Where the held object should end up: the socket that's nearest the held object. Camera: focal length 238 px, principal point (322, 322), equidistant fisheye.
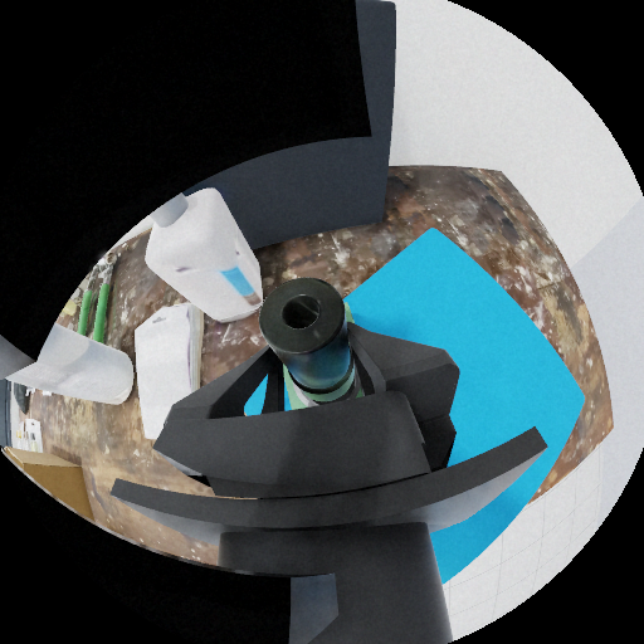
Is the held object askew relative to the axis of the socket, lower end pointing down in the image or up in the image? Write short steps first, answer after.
Lower end at (324, 371)
50 mm back along its center line: (312, 341)
If it were straight, that would be at (316, 357)
The difference has a component of 16.3 px up in the image
At about 1.85 px/mm, that's 16.3 / 1.85 = 8.8 mm
Its top leans asin(8.8 / 50) = 10° that way, so its lower end points down in the image
Final answer: Down
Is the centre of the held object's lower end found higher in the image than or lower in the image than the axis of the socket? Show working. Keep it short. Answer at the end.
Lower end at (324, 371), socket at (326, 376)
Gap along the axis ≈ 12.5 mm
Pushed straight in, it lands at (325, 374)
Its miss has a component of 2.7 px up in the image
Scale that way ≈ 1.28 px/mm
Offset = 2.7 / 1.28 = 2.1 mm
Final answer: Higher
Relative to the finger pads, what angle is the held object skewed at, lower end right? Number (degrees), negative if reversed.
-1
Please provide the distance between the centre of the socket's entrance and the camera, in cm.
18.5 cm
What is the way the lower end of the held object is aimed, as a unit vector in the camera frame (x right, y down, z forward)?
[0.13, 0.51, 0.85]
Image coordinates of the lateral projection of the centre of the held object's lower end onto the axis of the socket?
(325, 374)
